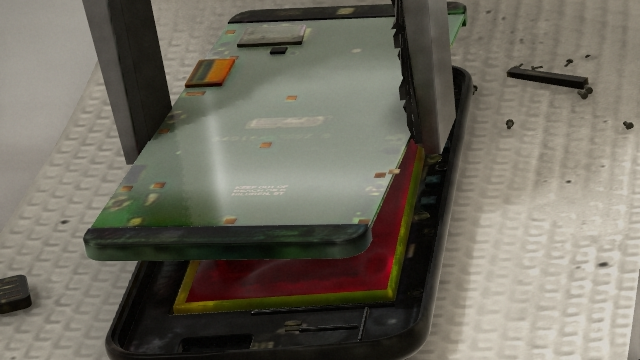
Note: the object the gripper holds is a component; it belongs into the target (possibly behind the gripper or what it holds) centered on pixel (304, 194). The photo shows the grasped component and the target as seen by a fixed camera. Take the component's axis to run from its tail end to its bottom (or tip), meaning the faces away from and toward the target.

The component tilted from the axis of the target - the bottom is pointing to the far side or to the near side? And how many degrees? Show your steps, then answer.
Bottom at [293, 126]
10 mm back along its center line: [287, 88]
If it were straight, that would be at [286, 88]
The difference has a component of 0.2 px to the far side
At about 1.7 px/mm, that's 0.2 / 1.7 = 0.1 mm
Its tail end leans asin(0.1 / 10) = 1° that way, so its bottom points to the near side
=> near side, 1°
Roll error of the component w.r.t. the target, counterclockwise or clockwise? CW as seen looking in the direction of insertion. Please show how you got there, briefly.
Across its bottom, its midline runs from [166, 130] to [423, 123]
Matched to the target, that would run from [163, 135] to [425, 117]
So it's rolled about 5° clockwise
=> clockwise
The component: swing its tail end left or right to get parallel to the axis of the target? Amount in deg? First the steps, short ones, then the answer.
Bottom at [293, 126]
10 mm back along its center line: [287, 88]
If it were straight, that would be at [286, 88]
The difference has a component of 0.7 px right
At about 4.24 px/mm, that's 0.7 / 4.24 = 0.2 mm
Its tail end leans asin(0.2 / 10) = 1° that way, so its bottom points left
=> left, 1°
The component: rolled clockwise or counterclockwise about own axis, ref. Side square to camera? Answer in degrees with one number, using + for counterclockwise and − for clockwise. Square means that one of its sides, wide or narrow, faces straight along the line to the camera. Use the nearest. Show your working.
Across its bottom, its midline runs from [166, 130] to [423, 123]
Square to the camera, that would run from [161, 147] to [425, 106]
So it's rolled about 17° clockwise
=> -17
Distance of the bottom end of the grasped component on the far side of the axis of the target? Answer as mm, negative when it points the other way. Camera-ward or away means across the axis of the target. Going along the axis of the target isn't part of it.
12.3
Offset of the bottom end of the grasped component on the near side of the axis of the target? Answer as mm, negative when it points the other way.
-12.3
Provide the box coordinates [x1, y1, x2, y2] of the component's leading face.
[78, 14, 471, 262]
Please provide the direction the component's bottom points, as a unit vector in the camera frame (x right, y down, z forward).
[0.14, 0.89, 0.43]
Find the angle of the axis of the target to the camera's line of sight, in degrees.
64°
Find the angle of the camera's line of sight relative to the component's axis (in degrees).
66°
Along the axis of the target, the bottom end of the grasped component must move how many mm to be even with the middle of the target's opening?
12.1 mm
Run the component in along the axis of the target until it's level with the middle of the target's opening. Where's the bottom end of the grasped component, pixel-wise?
[301, 172]
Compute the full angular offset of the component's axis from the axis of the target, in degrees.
1°
